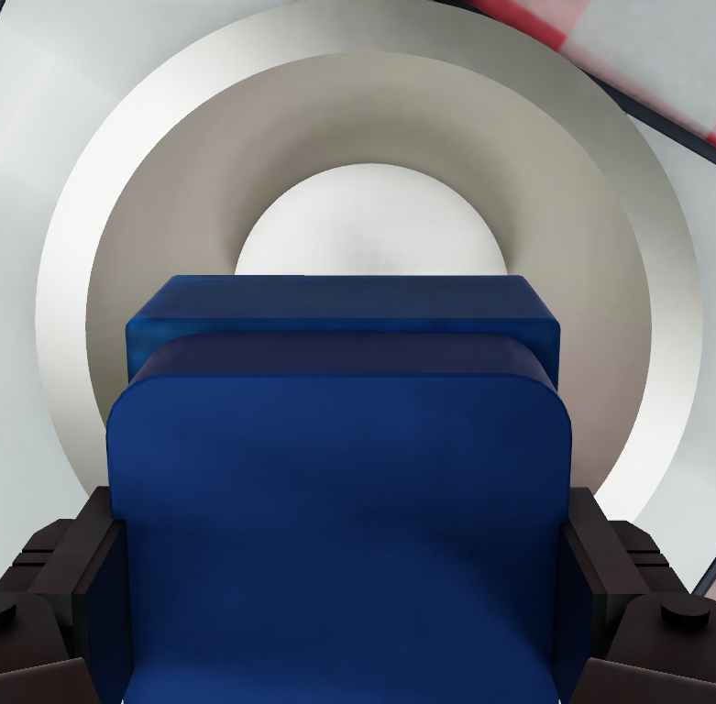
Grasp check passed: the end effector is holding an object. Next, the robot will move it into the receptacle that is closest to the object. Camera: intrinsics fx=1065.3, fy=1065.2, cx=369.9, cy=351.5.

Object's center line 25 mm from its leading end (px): (345, 493)
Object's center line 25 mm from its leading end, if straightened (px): (342, 491)
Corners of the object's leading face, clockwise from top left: (169, 273), (526, 273), (514, 598), (184, 598)
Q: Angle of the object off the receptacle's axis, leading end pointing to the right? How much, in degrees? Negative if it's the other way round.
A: -1
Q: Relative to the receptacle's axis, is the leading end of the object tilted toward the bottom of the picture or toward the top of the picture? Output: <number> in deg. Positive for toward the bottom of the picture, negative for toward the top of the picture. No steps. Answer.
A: -1
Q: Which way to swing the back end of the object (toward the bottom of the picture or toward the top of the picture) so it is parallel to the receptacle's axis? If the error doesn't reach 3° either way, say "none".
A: none
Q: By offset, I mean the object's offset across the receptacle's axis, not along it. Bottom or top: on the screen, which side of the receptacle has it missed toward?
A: bottom
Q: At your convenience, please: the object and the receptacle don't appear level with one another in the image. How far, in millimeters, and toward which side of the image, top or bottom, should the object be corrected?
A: Toward the top, 13.1 mm
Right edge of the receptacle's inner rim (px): (651, 346)
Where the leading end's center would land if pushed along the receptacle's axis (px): (353, 406)
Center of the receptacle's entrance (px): (367, 344)
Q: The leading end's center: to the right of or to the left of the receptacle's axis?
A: Left
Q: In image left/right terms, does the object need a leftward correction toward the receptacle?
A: No
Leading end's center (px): (348, 442)
